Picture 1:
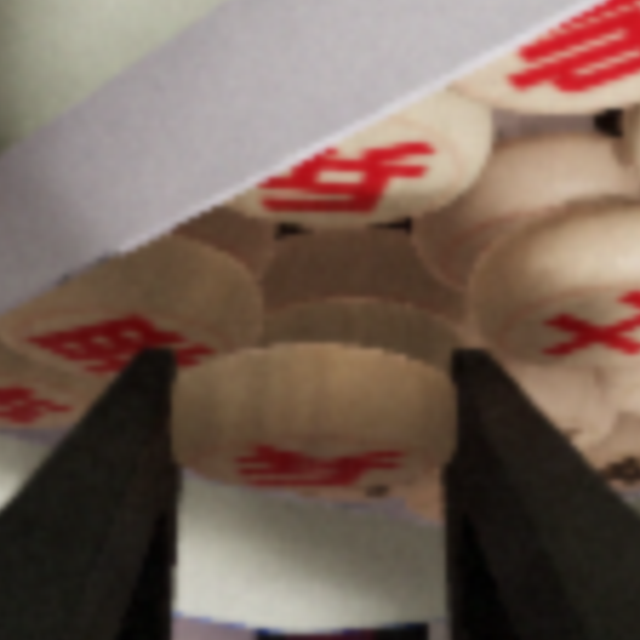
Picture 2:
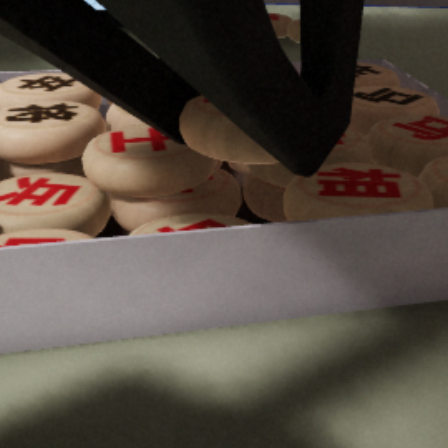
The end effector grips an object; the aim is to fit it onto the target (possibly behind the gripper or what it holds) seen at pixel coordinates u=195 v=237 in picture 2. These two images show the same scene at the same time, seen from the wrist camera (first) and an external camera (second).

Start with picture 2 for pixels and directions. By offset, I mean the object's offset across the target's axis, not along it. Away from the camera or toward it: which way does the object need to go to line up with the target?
toward

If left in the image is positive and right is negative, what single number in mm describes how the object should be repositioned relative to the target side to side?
+10.7 mm
